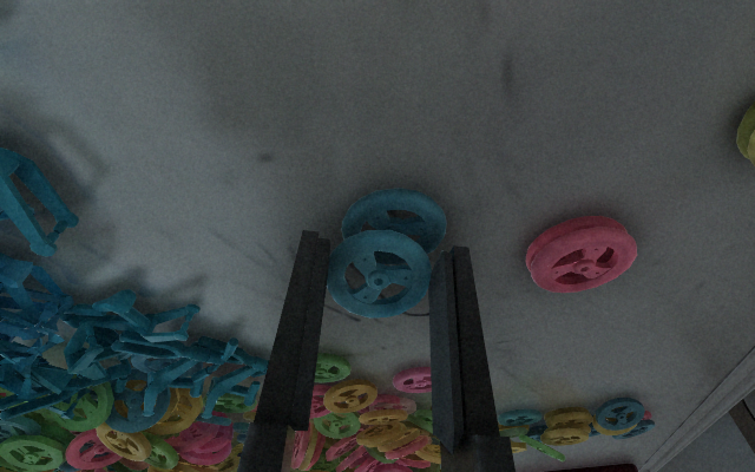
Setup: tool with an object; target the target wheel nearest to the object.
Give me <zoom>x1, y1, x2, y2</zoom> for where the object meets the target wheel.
<zoom>260, 110, 490, 340</zoom>
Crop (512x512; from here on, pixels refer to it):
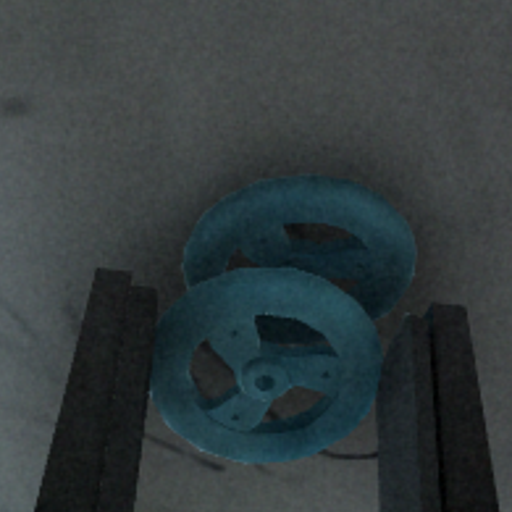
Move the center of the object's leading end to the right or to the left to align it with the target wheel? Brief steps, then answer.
Leading end at [263, 359], target wheel at [301, 281]
Gap along the axis ≈ 6.6 mm
Pushed straight on, it lands at [262, 320]
Its miss has a component of 41.3 px to the left
Scale that way ≈ 7.5 px/mm
Offset = 41.3 / 7.5 = 5.5 mm
Final answer: right
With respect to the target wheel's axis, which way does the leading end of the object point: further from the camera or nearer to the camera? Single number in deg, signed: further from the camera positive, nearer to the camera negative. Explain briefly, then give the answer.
Leading end at [263, 359]
10 mm back along its center line: [266, 409]
If it were straight, that would be at [266, 424]
The difference has a component of 12.3 px nearer to the camera
At about 4.39 px/mm, that's 12.3 / 4.39 = 2.8 mm
Its rear end leans asin(2.8 / 10) = 16° that way, so its leading end points further from the camera
Final answer: 16
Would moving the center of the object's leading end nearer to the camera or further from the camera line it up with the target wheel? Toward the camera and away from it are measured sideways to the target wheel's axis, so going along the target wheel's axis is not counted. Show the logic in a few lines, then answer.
Leading end at [263, 359], target wheel at [301, 281]
Gap along the axis ≈ 6.6 mm
Pushed straight on, it lands at [262, 320]
Its miss has a component of 35.6 px further from the camera
Scale that way ≈ 4.81 px/mm
Offset = 35.6 / 4.81 = 7.4 mm
Final answer: nearer
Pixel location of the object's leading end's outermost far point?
[270, 443]
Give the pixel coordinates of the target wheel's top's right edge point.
[417, 274]
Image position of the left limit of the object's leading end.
[149, 366]
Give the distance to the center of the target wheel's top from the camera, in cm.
10.6 cm
